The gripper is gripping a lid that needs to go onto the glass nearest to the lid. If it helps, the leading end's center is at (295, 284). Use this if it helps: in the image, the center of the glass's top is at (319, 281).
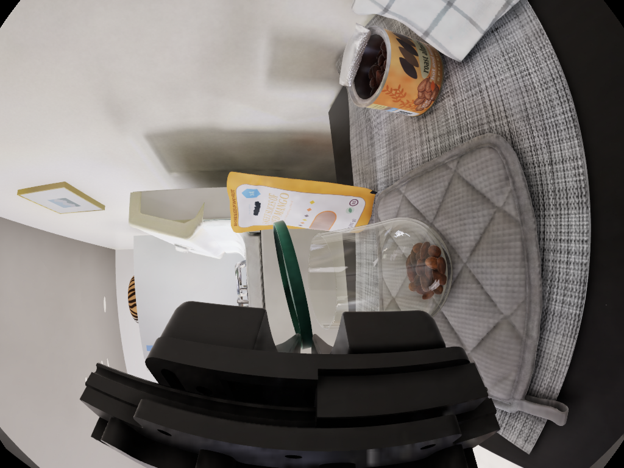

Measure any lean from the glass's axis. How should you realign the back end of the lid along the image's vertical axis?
Tilt it up
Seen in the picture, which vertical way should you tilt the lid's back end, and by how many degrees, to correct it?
Up, 8°
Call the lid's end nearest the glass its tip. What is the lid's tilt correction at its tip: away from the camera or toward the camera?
The tip needs 6° away from the camera.
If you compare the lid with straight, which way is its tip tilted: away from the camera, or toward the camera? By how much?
Toward the camera, 6 degrees
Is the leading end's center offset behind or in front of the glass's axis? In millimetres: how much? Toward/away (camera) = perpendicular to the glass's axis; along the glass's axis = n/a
Hard to tell from this view: probably between 6.0 mm in front and 6.0 mm behind. A closer look or another angle would help.
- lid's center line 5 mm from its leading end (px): (288, 285)
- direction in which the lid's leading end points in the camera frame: [0.96, -0.19, 0.19]
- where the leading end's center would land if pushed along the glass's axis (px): (320, 281)
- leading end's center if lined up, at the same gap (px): (294, 283)
